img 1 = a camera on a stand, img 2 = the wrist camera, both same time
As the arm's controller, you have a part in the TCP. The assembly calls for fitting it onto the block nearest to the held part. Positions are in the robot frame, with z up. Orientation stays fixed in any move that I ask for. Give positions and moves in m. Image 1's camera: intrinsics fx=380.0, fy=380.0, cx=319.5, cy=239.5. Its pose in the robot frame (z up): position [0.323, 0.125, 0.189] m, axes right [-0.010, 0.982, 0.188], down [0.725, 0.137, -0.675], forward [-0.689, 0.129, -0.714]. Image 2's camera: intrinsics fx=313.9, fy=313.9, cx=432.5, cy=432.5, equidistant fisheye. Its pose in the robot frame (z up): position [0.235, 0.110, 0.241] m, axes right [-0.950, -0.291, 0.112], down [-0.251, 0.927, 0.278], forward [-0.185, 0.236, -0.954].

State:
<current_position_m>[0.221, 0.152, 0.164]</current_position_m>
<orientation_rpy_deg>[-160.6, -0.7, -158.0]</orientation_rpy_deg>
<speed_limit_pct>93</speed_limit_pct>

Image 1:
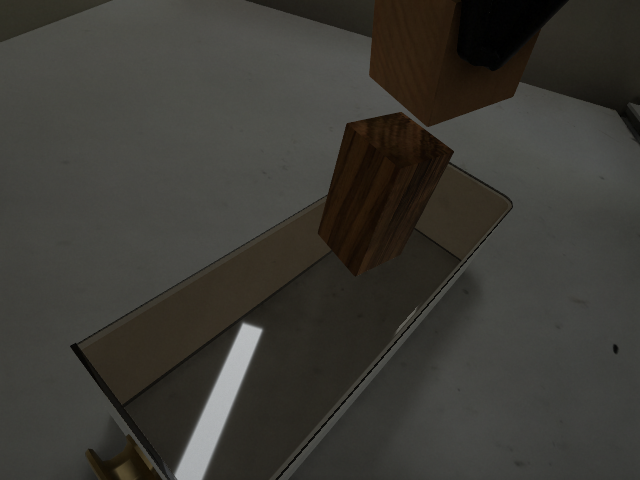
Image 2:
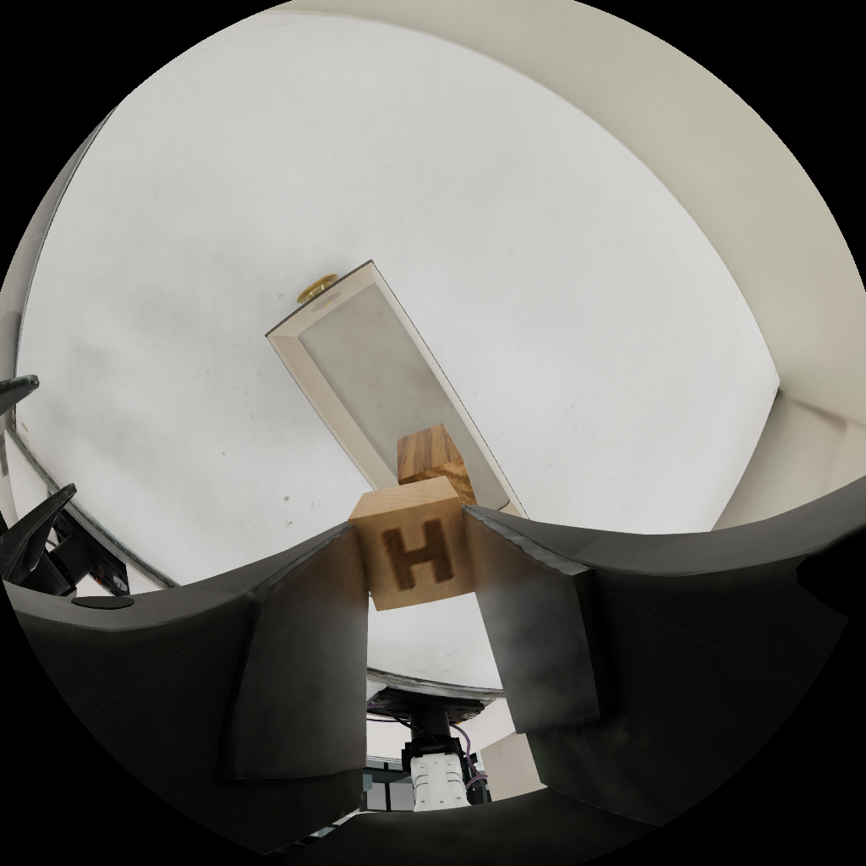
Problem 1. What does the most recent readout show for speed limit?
93%
